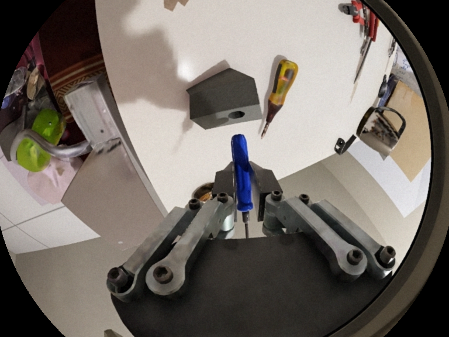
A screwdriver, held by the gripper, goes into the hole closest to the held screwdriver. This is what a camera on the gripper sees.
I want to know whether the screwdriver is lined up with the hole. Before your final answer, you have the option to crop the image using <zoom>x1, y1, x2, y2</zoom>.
<zoom>170, 100, 270, 200</zoom>
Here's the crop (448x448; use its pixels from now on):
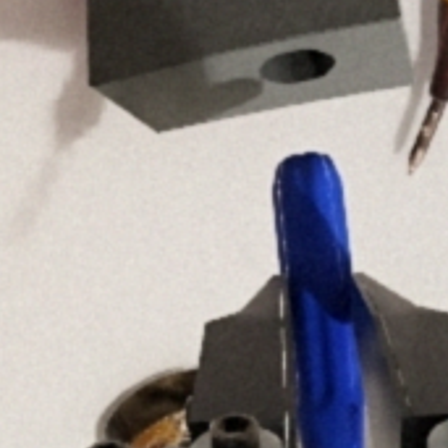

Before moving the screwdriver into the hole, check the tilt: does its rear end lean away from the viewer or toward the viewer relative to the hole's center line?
away

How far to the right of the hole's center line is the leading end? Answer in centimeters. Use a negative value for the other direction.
-0.08

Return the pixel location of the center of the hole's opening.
[296, 67]

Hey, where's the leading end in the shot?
[303, 156]

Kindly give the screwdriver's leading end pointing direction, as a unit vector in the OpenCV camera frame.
[-0.10, -0.99, 0.05]

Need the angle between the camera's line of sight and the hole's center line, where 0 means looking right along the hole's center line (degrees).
65

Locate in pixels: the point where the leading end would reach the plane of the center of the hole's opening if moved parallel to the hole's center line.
[293, 68]
